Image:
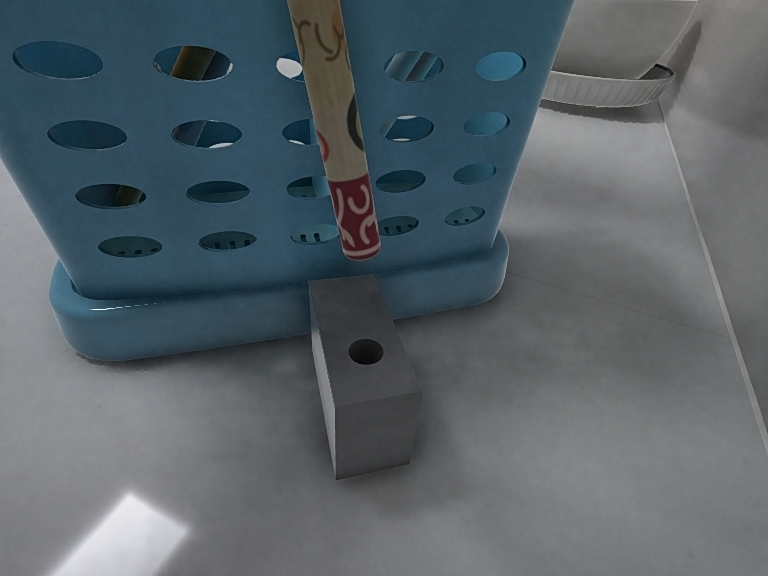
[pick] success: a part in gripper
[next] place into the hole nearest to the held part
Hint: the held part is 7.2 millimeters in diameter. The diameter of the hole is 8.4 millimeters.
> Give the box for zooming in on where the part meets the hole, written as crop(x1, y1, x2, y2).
crop(100, 80, 460, 440)
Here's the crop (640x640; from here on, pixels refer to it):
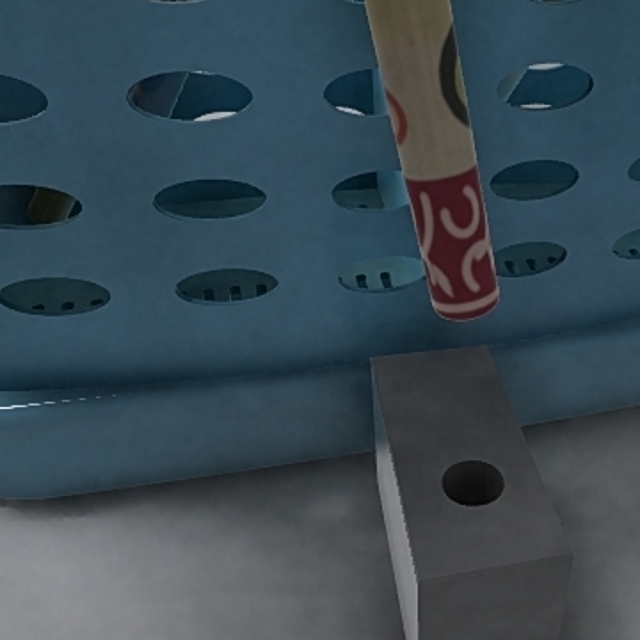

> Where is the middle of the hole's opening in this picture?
(473, 482)

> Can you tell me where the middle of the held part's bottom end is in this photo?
(467, 308)

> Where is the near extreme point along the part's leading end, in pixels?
(466, 325)

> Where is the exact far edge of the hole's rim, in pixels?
(473, 460)

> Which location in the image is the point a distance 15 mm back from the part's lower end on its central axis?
(441, 172)

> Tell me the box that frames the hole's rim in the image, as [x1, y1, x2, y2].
[441, 460, 504, 506]

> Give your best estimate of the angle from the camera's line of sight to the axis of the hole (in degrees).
44

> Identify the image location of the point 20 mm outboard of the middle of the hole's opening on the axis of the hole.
(479, 365)

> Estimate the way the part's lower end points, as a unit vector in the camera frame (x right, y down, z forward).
[0.15, 0.84, 0.53]

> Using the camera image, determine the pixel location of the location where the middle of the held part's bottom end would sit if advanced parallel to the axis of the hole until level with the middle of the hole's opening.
(460, 497)

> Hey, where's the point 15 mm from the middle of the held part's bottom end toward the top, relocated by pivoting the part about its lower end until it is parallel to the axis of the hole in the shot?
(473, 176)

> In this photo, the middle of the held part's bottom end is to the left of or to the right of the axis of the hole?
left

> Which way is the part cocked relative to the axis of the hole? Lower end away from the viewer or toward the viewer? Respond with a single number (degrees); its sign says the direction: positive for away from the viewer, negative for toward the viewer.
-6

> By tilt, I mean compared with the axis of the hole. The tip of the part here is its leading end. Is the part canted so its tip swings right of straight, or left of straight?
Right

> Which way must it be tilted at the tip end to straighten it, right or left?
left

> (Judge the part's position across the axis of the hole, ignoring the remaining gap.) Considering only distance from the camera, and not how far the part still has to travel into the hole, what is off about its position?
It is too close to the camera

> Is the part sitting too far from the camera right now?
No
